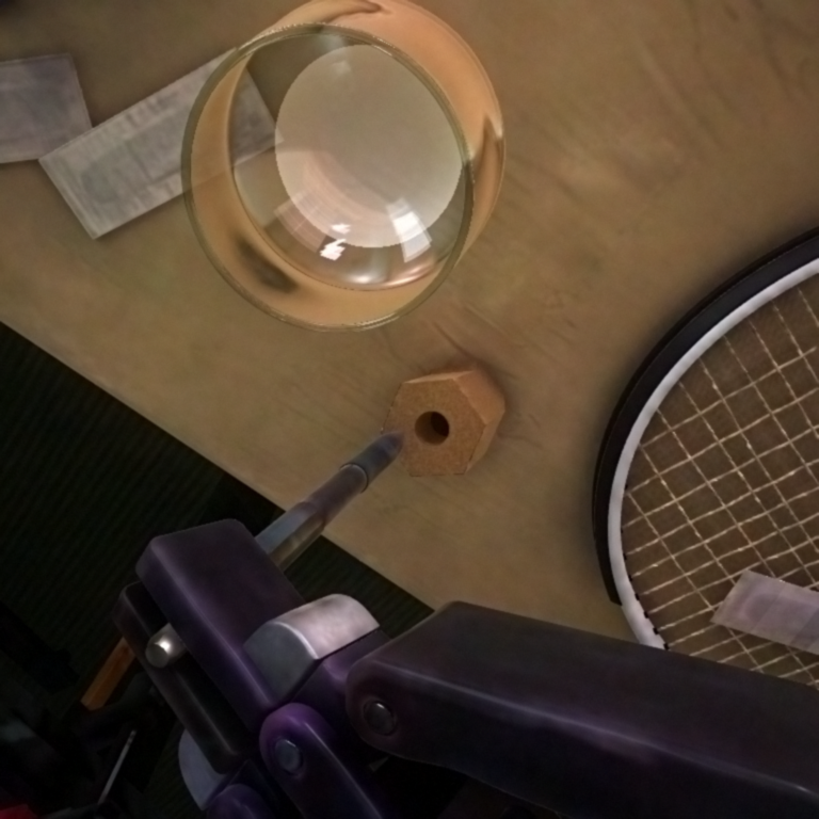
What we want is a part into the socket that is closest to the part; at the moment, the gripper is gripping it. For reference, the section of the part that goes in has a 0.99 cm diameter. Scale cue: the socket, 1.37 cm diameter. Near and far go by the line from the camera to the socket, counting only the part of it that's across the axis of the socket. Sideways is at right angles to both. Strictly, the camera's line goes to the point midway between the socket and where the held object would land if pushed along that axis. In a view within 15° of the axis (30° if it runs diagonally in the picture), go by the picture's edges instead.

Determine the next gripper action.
Swing the part's tail end 5° up in the image, pivoting on its leading end. Move the part 3.6 mm down in the image and 5.4 mm closer to the camera. Then push it straight in.
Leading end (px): (402, 433)
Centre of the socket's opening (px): (431, 428)
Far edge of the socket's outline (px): (416, 436)
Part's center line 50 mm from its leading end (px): (353, 478)
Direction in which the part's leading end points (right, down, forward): [0.28, -0.23, 0.93]
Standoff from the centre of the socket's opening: 15.8 mm
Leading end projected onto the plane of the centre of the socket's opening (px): (415, 426)
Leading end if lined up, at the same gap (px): (419, 435)
